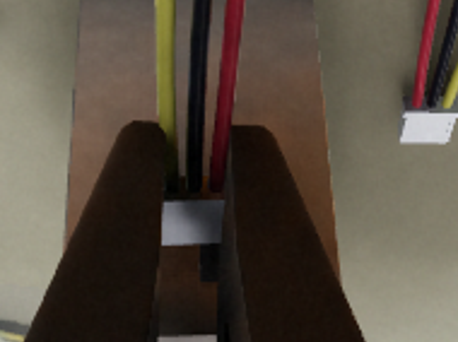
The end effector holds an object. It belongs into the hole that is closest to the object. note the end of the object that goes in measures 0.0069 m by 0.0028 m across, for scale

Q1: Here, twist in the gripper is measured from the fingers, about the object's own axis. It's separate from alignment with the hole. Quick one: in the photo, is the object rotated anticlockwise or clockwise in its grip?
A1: It's rotated anticlockwise in its grip.

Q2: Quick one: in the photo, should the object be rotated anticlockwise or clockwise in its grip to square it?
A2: It should be rotated clockwise in its grip.

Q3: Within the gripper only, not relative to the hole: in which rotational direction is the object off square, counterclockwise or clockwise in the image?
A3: Counterclockwise

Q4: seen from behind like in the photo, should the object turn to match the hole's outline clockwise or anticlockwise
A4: clockwise

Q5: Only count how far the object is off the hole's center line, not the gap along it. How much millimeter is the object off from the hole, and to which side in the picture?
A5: 5.0 mm to the left

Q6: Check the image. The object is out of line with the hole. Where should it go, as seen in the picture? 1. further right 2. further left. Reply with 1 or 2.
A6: 1

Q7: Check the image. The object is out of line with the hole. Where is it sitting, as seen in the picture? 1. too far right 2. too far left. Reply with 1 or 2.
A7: 2

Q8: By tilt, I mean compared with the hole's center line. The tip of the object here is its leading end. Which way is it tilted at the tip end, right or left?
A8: left

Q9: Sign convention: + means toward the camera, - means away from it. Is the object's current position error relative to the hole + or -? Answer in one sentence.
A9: The error is +.
